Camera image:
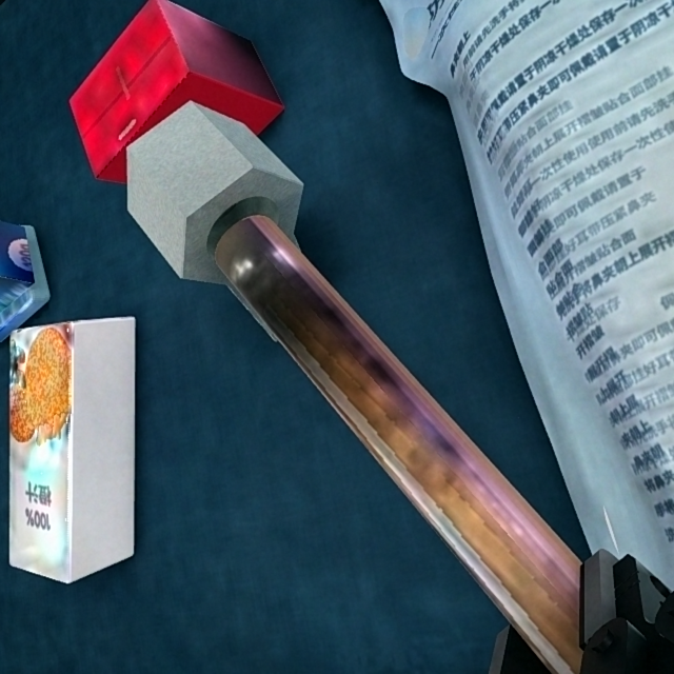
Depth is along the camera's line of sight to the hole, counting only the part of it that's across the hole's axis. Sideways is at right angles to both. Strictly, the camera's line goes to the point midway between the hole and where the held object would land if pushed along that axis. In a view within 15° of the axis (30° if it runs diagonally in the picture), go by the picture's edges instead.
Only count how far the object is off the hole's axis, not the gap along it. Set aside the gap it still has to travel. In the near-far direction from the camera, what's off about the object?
It's too far from the camera.
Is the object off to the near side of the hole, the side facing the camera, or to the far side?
far
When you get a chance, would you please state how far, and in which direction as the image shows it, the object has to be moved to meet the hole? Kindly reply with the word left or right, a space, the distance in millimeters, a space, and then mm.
right 2.3 mm
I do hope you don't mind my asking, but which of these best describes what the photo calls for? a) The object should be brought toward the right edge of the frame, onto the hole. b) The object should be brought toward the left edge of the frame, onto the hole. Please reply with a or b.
a
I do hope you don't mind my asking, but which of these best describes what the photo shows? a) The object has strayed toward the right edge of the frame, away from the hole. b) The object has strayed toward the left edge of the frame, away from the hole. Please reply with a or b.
b
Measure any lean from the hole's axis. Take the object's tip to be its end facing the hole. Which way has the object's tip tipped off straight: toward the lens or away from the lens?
Toward the lens, by 3°.
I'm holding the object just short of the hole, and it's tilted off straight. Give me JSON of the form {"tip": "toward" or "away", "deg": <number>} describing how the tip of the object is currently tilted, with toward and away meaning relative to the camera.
{"tip": "toward", "deg": 3}
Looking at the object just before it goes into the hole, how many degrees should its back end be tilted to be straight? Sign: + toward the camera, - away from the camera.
+3°
